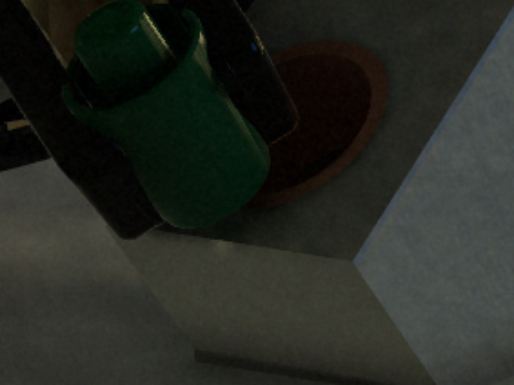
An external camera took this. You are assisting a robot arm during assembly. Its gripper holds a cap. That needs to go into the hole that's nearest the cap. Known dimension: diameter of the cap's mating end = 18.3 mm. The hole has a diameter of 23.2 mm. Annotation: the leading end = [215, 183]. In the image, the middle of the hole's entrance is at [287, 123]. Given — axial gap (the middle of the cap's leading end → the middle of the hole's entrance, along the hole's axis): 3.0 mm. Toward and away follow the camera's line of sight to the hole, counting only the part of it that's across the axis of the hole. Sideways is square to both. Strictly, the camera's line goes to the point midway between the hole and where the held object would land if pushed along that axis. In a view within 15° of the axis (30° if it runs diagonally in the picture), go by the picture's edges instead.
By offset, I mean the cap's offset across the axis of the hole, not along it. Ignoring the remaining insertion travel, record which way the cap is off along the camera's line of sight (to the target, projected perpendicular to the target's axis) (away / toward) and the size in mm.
Toward, 5.5 mm
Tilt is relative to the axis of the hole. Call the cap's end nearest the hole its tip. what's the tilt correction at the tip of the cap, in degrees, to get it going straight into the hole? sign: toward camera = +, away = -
-4°
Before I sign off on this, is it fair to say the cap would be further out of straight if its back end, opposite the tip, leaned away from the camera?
Yes
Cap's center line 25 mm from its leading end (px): [117, 40]
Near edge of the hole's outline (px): [320, 171]
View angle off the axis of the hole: 52 degrees
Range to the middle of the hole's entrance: 60.0 cm
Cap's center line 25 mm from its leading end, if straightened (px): [121, 48]
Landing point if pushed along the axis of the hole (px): [226, 198]
